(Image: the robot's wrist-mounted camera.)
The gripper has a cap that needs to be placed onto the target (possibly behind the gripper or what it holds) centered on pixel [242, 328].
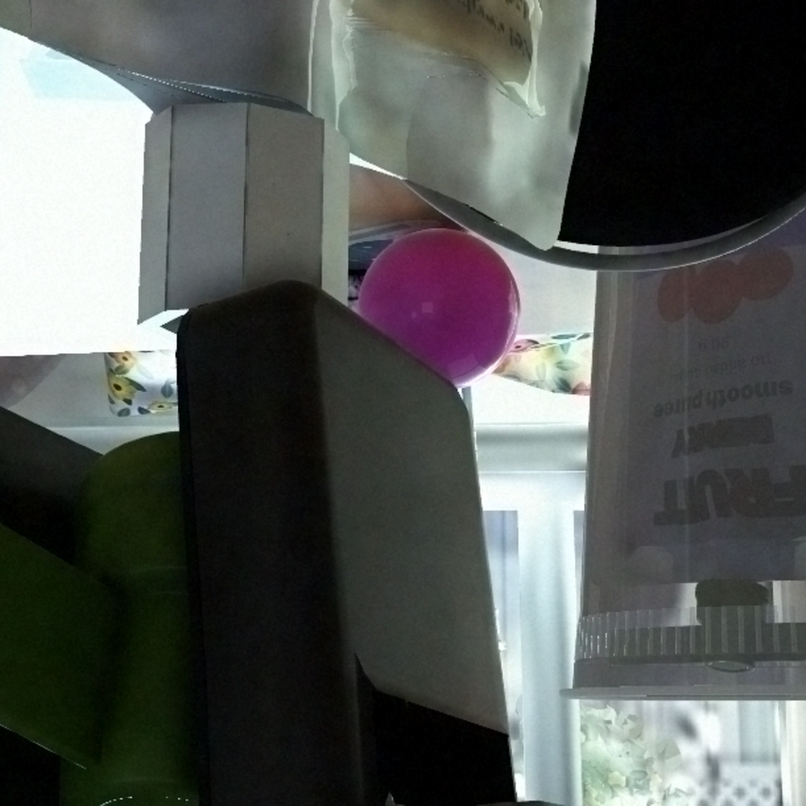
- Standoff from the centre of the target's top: 11 mm
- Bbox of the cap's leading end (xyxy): [83, 422, 386, 586]

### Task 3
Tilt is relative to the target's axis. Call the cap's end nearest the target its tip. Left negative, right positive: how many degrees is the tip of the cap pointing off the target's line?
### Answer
8°

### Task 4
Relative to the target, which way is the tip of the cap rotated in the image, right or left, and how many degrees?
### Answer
Right, 8 degrees
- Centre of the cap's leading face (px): (234, 509)

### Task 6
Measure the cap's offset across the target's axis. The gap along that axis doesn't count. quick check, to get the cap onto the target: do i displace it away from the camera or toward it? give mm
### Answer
toward the camera, 1 mm

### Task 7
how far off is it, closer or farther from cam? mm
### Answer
farther, 1 mm
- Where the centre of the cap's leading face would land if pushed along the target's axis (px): (237, 331)

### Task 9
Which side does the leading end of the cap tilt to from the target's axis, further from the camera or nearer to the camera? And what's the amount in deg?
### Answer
Further, 25°

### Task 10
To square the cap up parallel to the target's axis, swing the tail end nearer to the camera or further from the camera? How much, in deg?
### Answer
Further, 25°
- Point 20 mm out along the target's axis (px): (236, 668)
